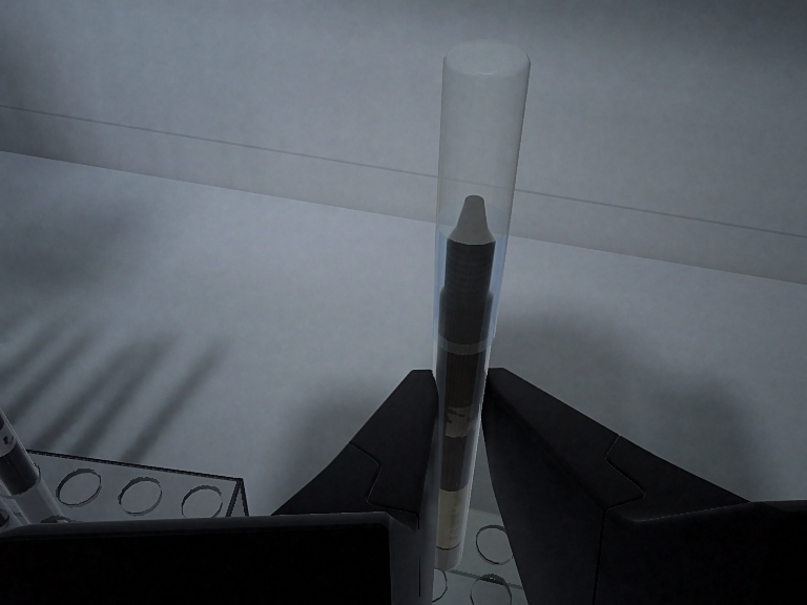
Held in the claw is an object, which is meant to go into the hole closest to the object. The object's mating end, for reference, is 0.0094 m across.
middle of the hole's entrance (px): (426, 579)
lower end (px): (444, 554)
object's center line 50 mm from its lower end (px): (452, 451)
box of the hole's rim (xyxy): [406, 559, 446, 601]
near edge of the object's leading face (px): (439, 571)
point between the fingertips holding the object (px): (451, 395)
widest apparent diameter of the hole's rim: 43 px
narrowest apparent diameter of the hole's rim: 39 px
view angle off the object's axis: 23°
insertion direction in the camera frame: [-0.08, 0.73, 0.68]
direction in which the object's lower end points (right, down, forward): [0.01, 0.72, 0.70]
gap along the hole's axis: 18.3 mm
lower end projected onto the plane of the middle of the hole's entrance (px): (435, 582)
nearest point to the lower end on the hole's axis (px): (434, 551)
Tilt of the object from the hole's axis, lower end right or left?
right
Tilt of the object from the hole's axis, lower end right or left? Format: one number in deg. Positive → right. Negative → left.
5
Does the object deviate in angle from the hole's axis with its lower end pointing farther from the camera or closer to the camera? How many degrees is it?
farther, 2°
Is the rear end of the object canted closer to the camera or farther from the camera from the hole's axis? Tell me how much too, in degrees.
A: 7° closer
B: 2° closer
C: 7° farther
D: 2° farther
B
